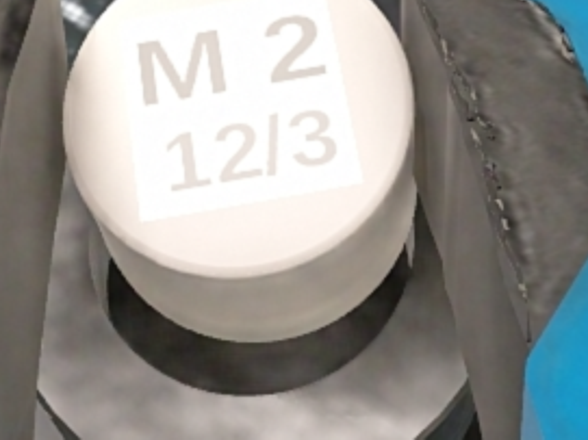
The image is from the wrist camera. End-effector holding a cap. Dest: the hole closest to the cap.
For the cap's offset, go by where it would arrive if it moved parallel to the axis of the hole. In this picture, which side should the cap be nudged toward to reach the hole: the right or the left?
It should be nudged toward the left.
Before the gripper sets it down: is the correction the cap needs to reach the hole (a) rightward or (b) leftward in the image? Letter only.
b
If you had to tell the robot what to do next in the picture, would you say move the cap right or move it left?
I'd say move it left.
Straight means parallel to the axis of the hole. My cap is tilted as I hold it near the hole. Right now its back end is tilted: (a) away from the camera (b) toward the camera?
b
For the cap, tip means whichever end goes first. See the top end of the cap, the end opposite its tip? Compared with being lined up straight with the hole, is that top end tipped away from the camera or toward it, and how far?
Toward the camera, 7 degrees.
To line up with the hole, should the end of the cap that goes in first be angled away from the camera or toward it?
toward
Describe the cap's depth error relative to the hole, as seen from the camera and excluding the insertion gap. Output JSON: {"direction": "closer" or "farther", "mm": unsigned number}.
{"direction": "farther", "mm": 2.6}
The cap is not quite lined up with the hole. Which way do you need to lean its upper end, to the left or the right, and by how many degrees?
To the right, 2°
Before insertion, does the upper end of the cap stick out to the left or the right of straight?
left
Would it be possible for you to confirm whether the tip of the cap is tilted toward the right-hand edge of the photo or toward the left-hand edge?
It is tilted toward the right-hand edge.
